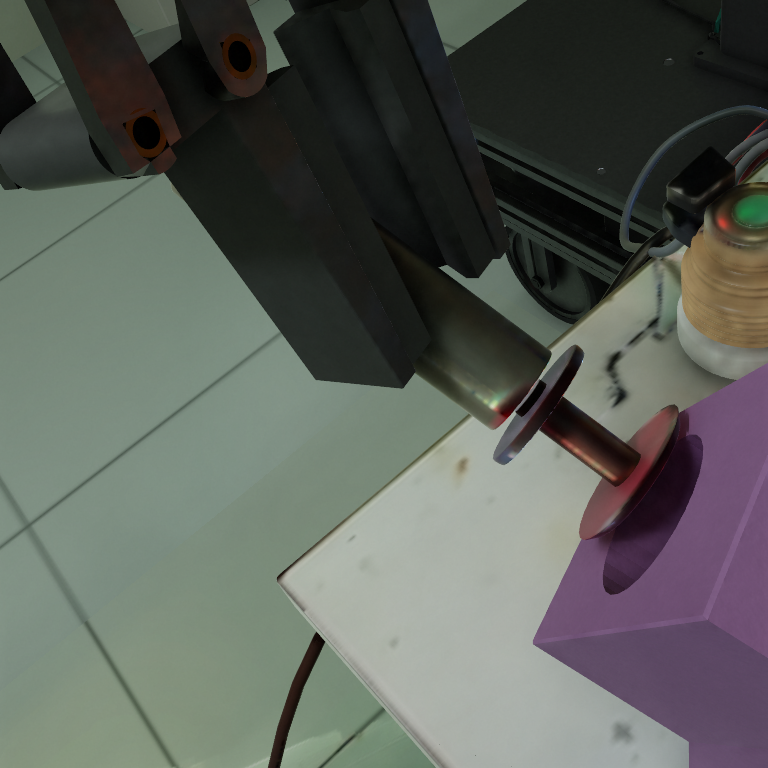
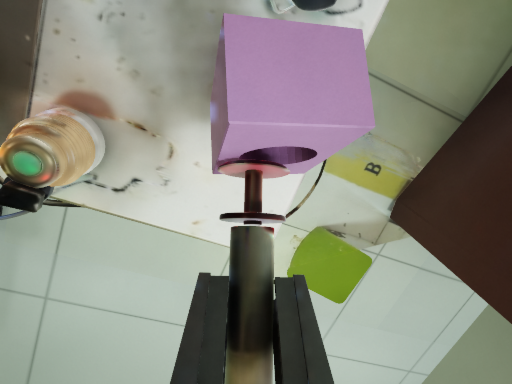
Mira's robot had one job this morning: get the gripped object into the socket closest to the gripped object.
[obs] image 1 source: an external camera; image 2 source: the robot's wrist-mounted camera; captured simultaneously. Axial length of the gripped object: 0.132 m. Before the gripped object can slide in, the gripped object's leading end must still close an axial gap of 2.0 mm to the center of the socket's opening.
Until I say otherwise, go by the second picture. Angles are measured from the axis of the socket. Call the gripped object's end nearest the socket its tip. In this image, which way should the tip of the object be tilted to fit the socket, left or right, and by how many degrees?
Left, 4.6 degrees

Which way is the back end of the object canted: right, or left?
It's canted left.

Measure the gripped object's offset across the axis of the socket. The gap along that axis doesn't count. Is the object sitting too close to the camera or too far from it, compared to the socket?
Too far

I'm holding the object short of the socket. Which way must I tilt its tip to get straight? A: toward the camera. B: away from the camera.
A

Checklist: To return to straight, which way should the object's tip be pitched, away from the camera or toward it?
The tip should be pitched 1.7° toward the camera.
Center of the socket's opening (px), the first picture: (651, 512)
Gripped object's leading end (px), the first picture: (637, 477)
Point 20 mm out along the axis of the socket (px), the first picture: (559, 454)
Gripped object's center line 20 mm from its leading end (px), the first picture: (555, 416)
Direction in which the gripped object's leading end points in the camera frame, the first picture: [0.80, 0.60, -0.02]
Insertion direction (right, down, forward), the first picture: [0.85, 0.53, 0.01]
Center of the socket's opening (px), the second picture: (278, 156)
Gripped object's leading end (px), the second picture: (254, 166)
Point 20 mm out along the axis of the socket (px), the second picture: (281, 201)
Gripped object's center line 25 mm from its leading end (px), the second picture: (252, 220)
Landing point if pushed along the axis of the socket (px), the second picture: (253, 162)
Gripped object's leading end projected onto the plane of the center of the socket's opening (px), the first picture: (645, 482)

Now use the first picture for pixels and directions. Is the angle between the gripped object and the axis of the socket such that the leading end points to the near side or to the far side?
Near side

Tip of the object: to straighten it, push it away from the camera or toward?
Away
